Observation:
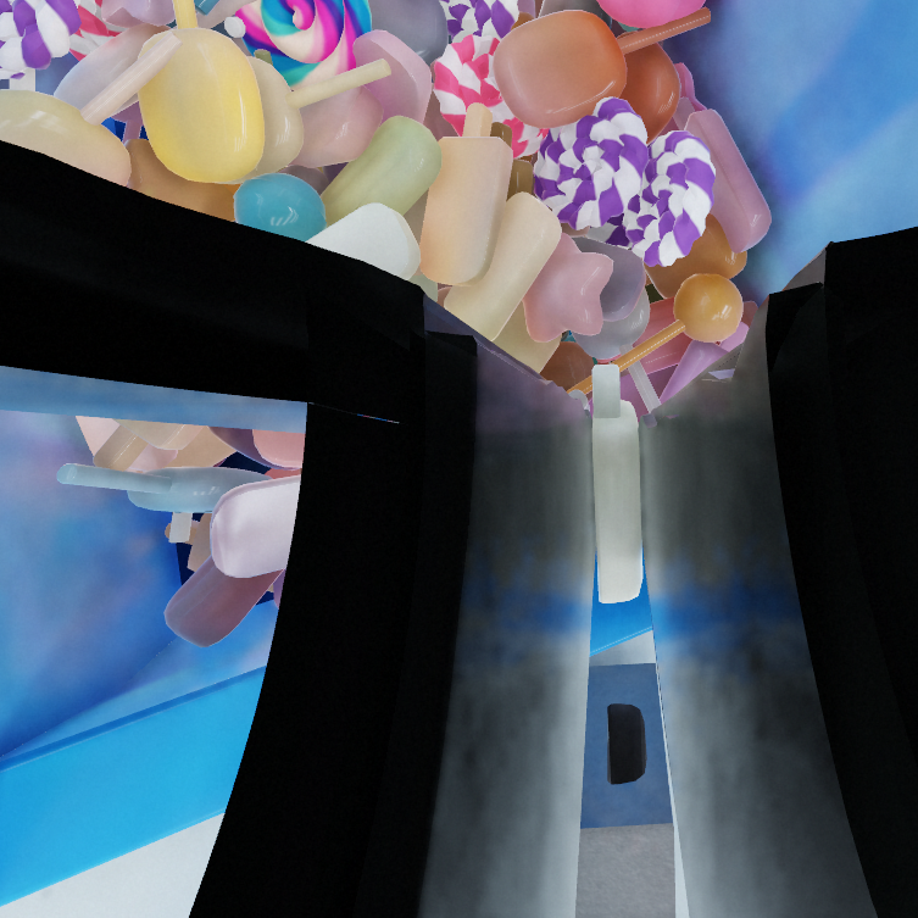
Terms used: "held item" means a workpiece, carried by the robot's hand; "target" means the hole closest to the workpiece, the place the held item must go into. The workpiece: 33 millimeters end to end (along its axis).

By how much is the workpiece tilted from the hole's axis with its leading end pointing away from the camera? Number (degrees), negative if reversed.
2.0
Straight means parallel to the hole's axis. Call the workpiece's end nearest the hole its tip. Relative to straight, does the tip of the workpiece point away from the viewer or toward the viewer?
away
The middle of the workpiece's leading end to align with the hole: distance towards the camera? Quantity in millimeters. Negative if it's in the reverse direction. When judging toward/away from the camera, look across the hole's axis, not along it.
-9.7
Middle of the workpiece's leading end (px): [619, 583]
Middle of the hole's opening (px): [626, 740]
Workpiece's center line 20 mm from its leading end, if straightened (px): [614, 453]
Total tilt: 2.1 degrees
